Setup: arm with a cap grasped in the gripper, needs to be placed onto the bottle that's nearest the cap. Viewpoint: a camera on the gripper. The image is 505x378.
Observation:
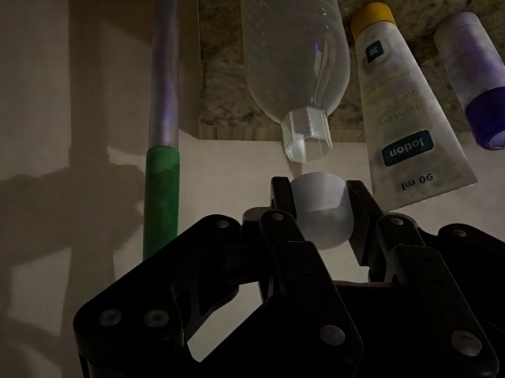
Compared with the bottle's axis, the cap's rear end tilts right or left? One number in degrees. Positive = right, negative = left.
0
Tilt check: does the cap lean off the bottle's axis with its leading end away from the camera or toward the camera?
away
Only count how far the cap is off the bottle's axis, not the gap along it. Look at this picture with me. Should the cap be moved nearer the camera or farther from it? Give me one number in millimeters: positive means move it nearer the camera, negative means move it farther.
-2 mm
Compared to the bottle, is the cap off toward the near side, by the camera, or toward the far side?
Toward the near side, 2 mm.
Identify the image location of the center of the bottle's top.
(308, 150)
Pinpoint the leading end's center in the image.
(315, 195)
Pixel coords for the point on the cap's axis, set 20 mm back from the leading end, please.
(320, 229)
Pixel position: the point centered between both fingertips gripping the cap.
(314, 196)
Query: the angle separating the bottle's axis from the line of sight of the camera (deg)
54°
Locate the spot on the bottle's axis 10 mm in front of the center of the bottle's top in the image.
(311, 167)
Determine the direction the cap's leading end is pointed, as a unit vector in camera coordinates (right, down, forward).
[0.01, -0.70, 0.71]
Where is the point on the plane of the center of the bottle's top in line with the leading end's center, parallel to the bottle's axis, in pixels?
(308, 148)
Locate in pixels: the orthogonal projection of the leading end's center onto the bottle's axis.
(315, 196)
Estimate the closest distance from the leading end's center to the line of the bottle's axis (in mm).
2 mm
